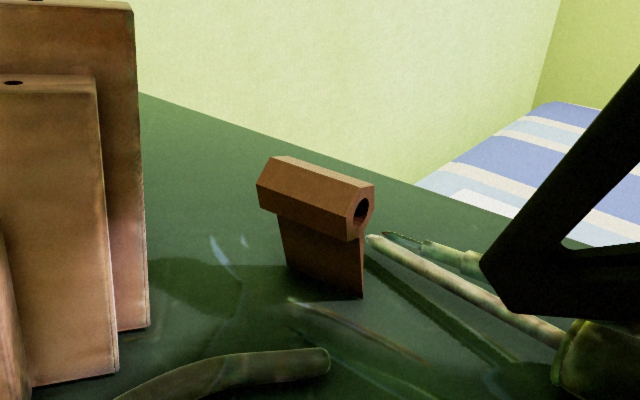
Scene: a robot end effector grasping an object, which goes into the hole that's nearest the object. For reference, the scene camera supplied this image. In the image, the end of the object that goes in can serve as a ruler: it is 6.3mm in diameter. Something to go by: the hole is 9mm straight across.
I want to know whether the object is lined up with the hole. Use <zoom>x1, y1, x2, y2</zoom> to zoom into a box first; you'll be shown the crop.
<zoom>290, 100, 520, 330</zoom>
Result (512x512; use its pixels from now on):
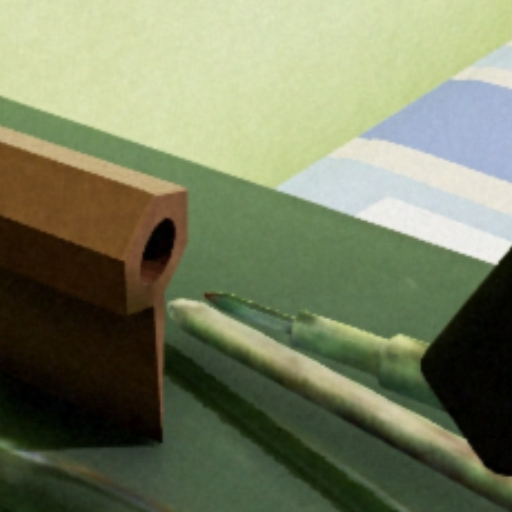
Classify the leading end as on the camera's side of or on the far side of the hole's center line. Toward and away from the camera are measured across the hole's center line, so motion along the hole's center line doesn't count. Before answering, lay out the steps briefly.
Leading end at (205, 295), hole at (158, 252)
Gap along the axis ≈ 9.5 mm
Pushed straight in, it lands at (137, 269)
Its miss has a component of 13.3 px towards the camera
Scale that way ≈ 3.09 px/mm
Offset = 13.3 / 3.09 = 4.3 mm
Answer: Camera's side
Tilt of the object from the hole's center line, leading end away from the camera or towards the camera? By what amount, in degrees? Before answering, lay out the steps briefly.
If it were straight, the object would be seen about 70° from end-on
It's seen about 69° from end-on
Its back end leans 70 - 69 = 1° towards the camera, so its leading end points away from the camera
Answer: 1° away
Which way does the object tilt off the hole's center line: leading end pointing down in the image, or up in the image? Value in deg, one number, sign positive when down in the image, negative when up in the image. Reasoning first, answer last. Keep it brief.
Leading end at (205, 295)
20 mm back along its center line: (363, 351)
If it were straight, that would be at (363, 354)
The difference has a component of 2.7 px up in the image
At about 8.89 px/mm, that's 2.7 / 8.89 = 0.3 mm
Its back end leans asin(0.3 / 20) = 1° that way, so its leading end points down in the image
Answer: 1
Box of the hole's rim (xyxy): [140, 218, 175, 285]
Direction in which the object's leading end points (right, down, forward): [-0.83, -0.29, 0.48]
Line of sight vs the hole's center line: 68°
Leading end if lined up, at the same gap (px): (225, 276)
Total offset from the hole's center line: 5.2 mm
